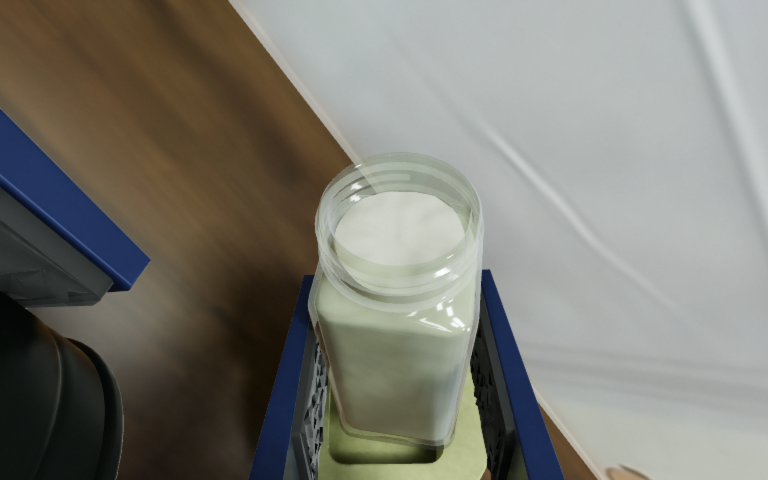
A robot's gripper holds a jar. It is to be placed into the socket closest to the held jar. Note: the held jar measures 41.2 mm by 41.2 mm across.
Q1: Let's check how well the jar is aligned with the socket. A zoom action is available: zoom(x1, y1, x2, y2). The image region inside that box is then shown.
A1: zoom(190, 70, 600, 480)
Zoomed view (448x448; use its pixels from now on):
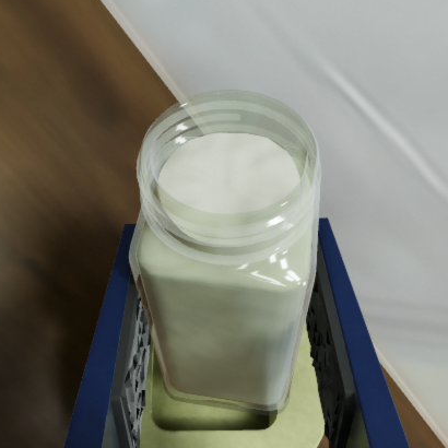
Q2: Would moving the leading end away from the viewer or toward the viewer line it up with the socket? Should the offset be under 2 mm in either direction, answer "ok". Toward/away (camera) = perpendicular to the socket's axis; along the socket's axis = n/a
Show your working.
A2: Leading end at (231, 346), socket at (213, 364)
Gap along the axis ≈ 5.9 mm
Pushed straight in, it lands at (230, 352)
Its miss has a component of 17.3 px away from the viewer
Scale that way ≈ 2.87 px/mm
Offset = 17.3 / 2.87 = 6.0 mm
Final answer: Toward
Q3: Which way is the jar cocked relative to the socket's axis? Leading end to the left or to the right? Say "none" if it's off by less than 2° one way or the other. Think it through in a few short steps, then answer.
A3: Leading end at (231, 346)
50 mm back along its center line: (230, 272)
If it were straight, that would be at (252, 287)
The difference has a component of 24.9 px to the left
At about 3.76 px/mm, that's 24.9 / 3.76 = 6.6 mm
Its rear end leans asin(6.6 / 50) = 8° that way, so its leading end points to the right
Final answer: Right
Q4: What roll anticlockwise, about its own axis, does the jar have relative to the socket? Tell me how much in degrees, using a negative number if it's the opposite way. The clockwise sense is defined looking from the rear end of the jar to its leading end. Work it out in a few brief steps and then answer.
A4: Across its leading end, its midline runs from (172, 338) to (292, 355)
Matched to the socket, that would run from (171, 349) to (292, 344)
So it's rolled about 11° clockwise
Final answer: -11
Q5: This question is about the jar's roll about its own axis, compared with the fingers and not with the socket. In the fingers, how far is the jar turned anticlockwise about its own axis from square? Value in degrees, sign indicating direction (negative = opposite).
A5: -10
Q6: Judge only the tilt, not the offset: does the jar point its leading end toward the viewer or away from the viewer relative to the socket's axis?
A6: Toward
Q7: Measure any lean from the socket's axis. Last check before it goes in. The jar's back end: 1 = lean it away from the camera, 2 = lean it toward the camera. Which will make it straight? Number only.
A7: 2
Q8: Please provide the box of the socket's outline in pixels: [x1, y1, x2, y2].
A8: [149, 305, 279, 431]
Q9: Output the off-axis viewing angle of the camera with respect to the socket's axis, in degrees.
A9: 16°
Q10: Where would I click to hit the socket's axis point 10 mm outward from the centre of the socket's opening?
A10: (215, 355)
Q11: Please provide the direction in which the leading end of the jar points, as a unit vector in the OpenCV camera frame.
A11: [0.03, 0.63, 0.78]
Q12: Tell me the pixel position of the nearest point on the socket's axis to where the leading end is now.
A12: (214, 359)
